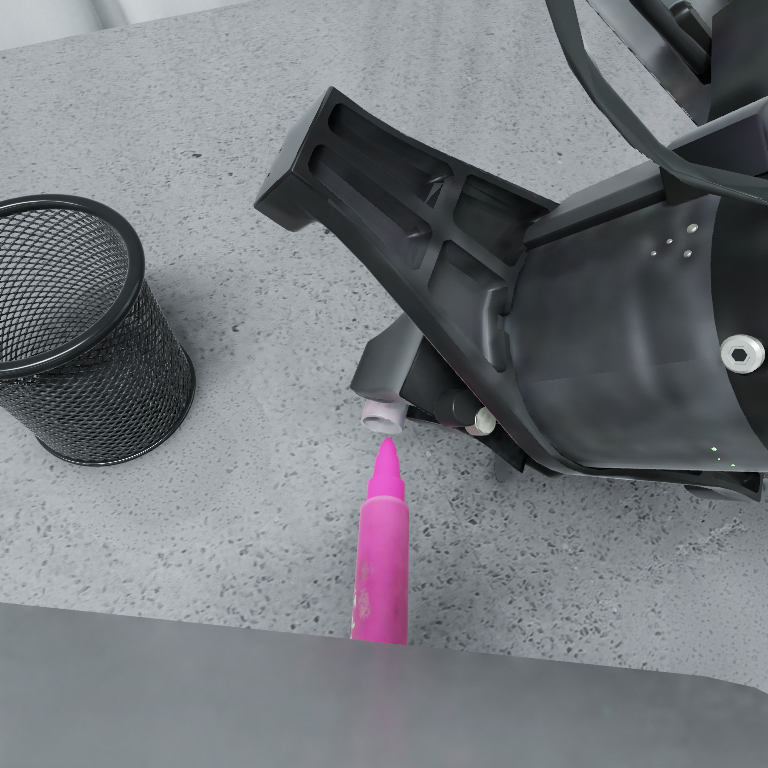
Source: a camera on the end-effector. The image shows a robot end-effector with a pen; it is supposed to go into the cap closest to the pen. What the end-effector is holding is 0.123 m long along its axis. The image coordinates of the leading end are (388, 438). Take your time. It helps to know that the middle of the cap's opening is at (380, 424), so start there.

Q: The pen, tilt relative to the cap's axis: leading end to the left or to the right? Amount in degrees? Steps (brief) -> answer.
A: Leading end at (388, 438)
50 mm back along its center line: (381, 589)
If it were straight, that would be at (348, 592)
The difference has a component of 29.7 px to the right
At about 3.5 px/mm, that's 29.7 / 3.5 = 8.5 mm
Its tail end leans asin(8.5 / 50) = 10° that way, so its leading end points to the left
So: Left, 10 degrees
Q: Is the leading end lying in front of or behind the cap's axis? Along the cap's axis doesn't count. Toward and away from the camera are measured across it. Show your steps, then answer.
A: Leading end at (388, 438), cap at (380, 424)
Gap along the axis ≈ 6.1 mm
Pushed straight in, it lands at (392, 421)
Its miss has a component of 6.2 px toward the viewer
Scale that way ≈ 1.12 px/mm
Offset = 6.2 / 1.12 = 5.5 mm
So: In front
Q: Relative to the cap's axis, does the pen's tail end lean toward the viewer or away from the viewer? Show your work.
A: If it were straight, the pen would be seen about 69° from end-on
It's seen about 57° from end-on
Its tail end leans 69 - 57 = 12° toward the viewer, so its leading end points away from the viewer
So: Toward
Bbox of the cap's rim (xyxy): [363, 416, 398, 432]
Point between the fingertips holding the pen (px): (377, 693)
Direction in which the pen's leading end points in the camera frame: [0.04, -0.78, 0.62]
